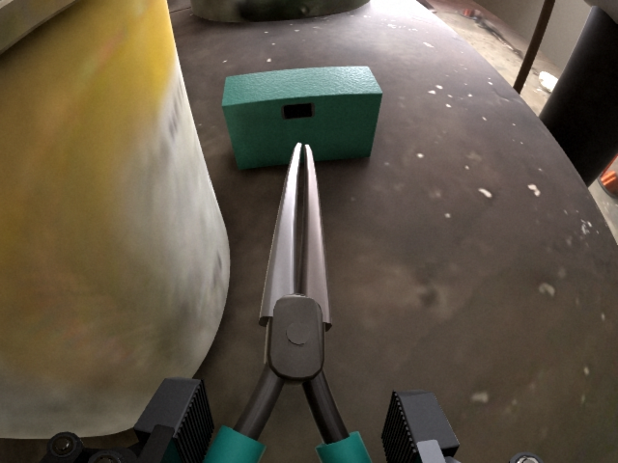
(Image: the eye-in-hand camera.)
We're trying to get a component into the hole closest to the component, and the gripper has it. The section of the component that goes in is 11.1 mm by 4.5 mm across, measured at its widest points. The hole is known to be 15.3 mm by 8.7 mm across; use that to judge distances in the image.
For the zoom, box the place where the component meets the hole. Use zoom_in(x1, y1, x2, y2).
zoom_in(180, 90, 380, 290)
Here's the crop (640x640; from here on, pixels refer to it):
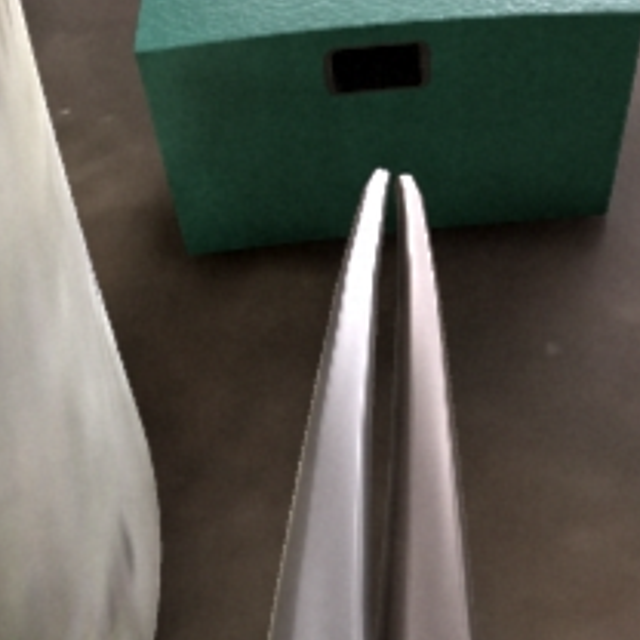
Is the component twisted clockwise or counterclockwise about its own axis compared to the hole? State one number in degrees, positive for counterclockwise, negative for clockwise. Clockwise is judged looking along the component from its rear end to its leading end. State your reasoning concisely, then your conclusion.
Across its leading end, its midline runs from [370, 174] to [414, 183]
Matched to the hole, that would run from [370, 179] to [415, 178]
So it's rolled about 14° clockwise
So: -14
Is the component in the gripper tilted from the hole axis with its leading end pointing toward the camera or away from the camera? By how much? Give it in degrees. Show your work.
Leading end at [392, 178]
50 mm back along its center line: [382, 457]
If it were straight, that would be at [444, 498]
The difference has a component of 40.8 px toward the camera
At about 4.6 px/mm, that's 40.8 / 4.6 = 8.9 mm
Its rear end leans asin(8.9 / 50) = 10° that way, so its leading end points away from the camera
So: away, 10 deg
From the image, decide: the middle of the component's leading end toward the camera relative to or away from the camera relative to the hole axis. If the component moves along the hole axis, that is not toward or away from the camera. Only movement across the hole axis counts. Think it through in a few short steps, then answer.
Leading end at [392, 178], hole at [377, 68]
Gap along the axis ≈ 29.5 mm
Pushed straight in, it lands at [372, 55]
Its miss has a component of 13.8 px toward the camera
Scale that way ≈ 4.9 px/mm
Offset = 13.8 / 4.9 = 2.8 mm
So: toward
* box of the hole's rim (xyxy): [328, 43, 425, 93]
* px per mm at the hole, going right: 6.2
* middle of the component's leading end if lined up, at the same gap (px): [398, 192]
